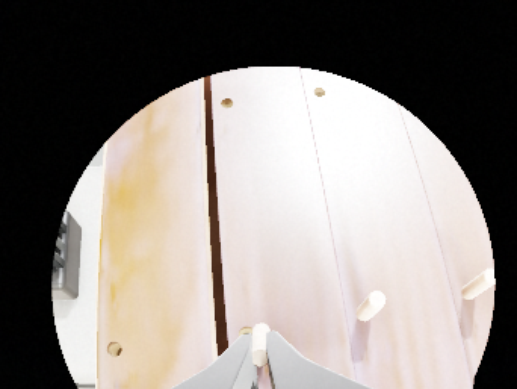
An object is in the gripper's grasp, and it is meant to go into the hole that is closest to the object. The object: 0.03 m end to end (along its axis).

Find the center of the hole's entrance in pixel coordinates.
(246, 334)

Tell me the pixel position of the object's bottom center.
(261, 331)

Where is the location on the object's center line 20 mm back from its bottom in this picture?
(260, 347)

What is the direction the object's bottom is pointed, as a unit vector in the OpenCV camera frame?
[0.02, 0.14, 0.99]

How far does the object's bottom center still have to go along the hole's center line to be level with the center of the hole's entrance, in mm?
Hard to tell when looking along the axis: roughly 0 to 12 mm. A look from the side would settle it.

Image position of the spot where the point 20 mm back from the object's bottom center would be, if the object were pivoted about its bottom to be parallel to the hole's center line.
(261, 318)

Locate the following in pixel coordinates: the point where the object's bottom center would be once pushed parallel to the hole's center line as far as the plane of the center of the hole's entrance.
(261, 333)

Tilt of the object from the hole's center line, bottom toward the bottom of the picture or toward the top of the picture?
up

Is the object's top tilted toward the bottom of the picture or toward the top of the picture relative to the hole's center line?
down
